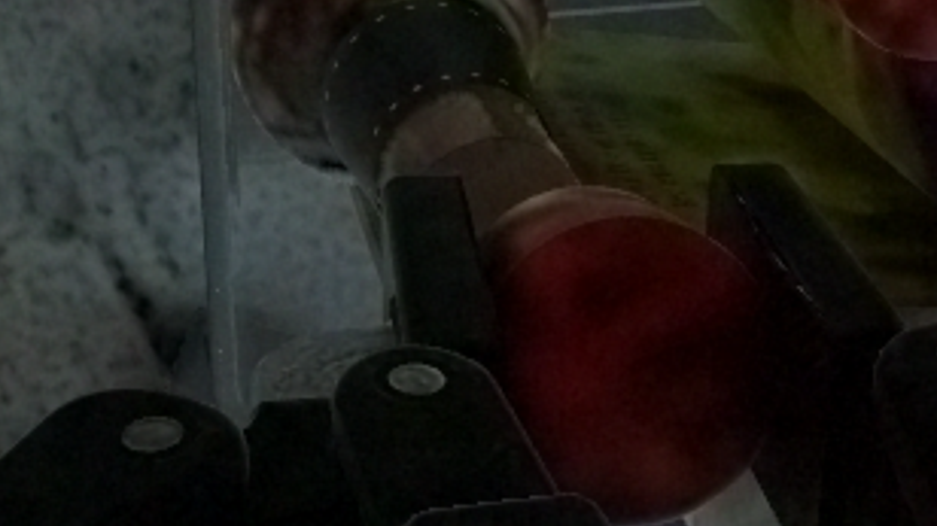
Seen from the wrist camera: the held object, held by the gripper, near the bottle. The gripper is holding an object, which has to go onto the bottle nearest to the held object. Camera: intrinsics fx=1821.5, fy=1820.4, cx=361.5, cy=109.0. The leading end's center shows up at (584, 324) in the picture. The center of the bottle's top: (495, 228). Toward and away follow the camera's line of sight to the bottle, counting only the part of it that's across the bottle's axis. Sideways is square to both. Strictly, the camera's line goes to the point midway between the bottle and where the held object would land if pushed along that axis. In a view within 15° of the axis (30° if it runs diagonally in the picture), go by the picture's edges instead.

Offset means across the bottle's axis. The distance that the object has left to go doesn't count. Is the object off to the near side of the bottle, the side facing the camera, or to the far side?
near
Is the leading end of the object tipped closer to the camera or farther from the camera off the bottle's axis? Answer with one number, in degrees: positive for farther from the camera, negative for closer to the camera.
16
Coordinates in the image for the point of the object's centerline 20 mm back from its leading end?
(630, 364)
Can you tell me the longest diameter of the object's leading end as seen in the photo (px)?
279 px
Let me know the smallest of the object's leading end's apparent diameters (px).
272 px
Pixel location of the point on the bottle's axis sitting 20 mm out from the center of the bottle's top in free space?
(536, 303)
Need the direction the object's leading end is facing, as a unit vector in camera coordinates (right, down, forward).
[-0.06, -0.04, 1.00]
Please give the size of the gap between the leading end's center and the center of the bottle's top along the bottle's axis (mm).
34.4 mm
